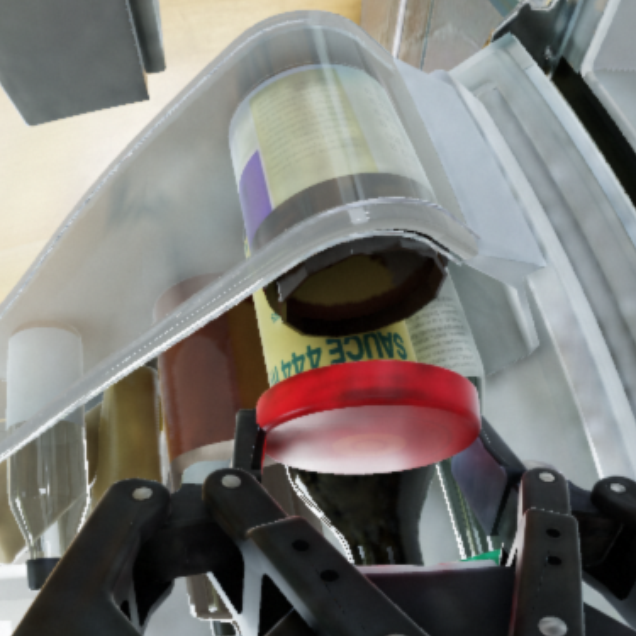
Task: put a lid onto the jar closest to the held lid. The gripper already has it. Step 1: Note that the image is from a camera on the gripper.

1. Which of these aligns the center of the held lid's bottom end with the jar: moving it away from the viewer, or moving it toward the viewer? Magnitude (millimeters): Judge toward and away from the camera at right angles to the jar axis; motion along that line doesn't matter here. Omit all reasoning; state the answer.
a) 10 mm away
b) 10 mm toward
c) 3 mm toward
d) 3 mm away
a

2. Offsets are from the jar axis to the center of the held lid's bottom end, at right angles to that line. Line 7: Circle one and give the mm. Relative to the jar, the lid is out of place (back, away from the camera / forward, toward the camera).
Forward, toward the camera, 10 mm

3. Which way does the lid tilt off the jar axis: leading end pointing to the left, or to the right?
right

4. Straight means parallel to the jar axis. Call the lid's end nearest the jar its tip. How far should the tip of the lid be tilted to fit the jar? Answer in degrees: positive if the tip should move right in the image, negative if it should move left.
-10.4°

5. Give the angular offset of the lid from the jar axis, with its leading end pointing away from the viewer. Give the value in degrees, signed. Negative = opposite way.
7.0

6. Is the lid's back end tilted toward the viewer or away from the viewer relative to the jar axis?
toward

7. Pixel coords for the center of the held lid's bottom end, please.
(367, 409)

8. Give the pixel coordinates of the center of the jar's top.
(365, 299)

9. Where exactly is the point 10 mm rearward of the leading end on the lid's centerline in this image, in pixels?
(369, 442)

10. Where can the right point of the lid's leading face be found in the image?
(477, 397)

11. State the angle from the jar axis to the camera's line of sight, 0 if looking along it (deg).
63.7

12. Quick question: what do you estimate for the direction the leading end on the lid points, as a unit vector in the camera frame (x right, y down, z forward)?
[0.03, -0.86, 0.50]

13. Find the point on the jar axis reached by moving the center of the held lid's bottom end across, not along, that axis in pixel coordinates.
(397, 410)

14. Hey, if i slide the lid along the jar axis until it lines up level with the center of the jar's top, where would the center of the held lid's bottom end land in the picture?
(336, 293)

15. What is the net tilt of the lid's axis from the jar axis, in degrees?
12.5
